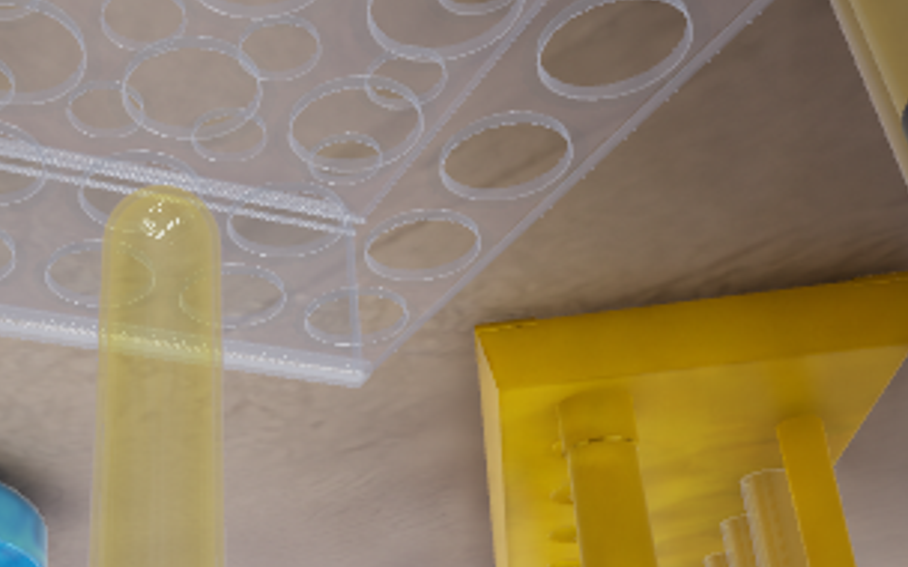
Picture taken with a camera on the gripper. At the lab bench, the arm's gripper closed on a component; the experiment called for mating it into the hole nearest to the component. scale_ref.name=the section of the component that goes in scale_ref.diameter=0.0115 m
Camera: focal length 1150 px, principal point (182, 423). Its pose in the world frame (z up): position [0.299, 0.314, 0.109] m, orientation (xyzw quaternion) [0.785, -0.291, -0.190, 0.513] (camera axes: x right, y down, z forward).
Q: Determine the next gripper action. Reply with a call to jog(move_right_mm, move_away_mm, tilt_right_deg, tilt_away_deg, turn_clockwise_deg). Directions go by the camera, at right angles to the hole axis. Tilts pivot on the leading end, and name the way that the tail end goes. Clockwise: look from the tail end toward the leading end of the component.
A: jog(2.9, -2.0, 0, 1, 0)
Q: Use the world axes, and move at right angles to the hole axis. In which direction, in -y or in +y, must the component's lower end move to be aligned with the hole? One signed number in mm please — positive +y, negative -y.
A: -0.4
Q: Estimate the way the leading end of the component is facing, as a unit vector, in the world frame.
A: [-0.01, -0.02, -1.00]
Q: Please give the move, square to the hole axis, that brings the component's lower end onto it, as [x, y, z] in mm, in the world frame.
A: [3.5, -0.4, 0.0]
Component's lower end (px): (162, 196)
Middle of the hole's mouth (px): (191, 96)
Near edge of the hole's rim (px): (192, 48)
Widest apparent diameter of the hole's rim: 134 px
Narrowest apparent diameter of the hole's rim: 89 px
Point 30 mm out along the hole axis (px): (192, 362)
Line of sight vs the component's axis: 54°
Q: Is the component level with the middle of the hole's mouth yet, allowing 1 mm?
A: No
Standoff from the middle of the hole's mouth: 10.6 mm
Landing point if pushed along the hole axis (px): (163, 109)
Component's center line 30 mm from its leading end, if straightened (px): (160, 480)
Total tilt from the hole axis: 1°
